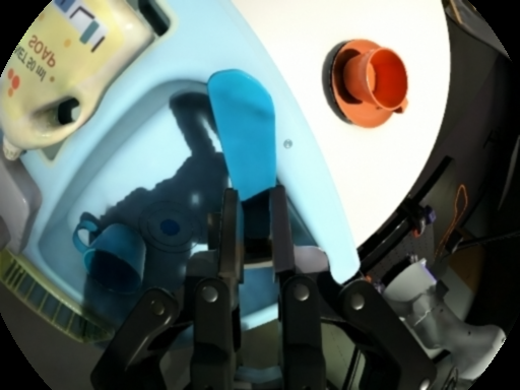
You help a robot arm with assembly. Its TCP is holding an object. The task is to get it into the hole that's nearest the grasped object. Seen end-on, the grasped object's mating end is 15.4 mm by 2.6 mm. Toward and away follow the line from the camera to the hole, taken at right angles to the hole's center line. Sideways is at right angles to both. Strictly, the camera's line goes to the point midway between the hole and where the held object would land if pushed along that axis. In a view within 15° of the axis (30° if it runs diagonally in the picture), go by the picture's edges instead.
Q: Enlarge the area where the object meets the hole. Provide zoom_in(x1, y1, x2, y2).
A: zoom_in(210, 190, 320, 300)
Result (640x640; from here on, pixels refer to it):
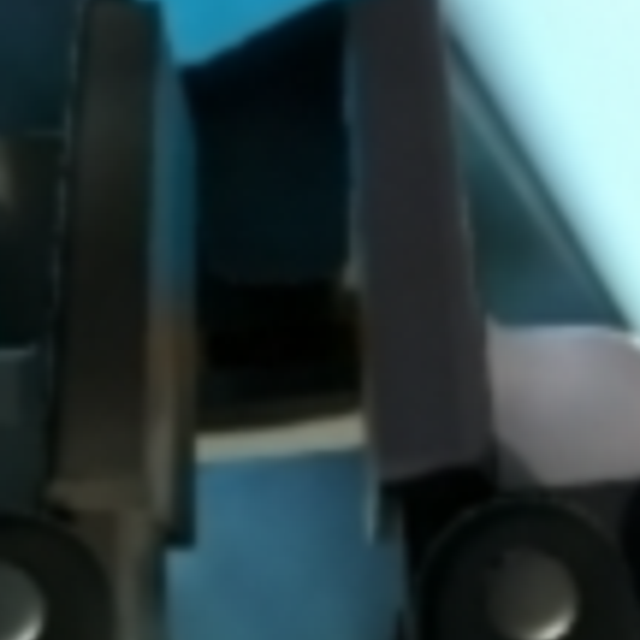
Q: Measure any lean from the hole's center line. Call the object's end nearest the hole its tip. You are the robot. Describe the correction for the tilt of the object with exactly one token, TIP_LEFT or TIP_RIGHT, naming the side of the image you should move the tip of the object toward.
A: TIP_LEFT
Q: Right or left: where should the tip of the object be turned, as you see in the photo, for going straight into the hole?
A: left
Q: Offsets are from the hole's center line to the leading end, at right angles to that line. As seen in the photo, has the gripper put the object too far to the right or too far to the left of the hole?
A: It has put it too far to the left.
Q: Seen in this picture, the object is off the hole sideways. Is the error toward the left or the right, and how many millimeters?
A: Toward the left, 3.6 mm
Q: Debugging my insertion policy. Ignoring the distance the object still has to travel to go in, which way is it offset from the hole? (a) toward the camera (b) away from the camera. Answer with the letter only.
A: b
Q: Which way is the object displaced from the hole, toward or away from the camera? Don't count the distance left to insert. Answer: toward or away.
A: away
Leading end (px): (281,273)
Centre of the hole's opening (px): (281,345)
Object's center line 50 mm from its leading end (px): (243,25)
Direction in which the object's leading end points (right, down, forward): [0.05, 0.56, 0.83]
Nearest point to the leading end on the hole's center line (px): (284,339)
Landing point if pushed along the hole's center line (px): (278,281)
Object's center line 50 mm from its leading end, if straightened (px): (388,40)
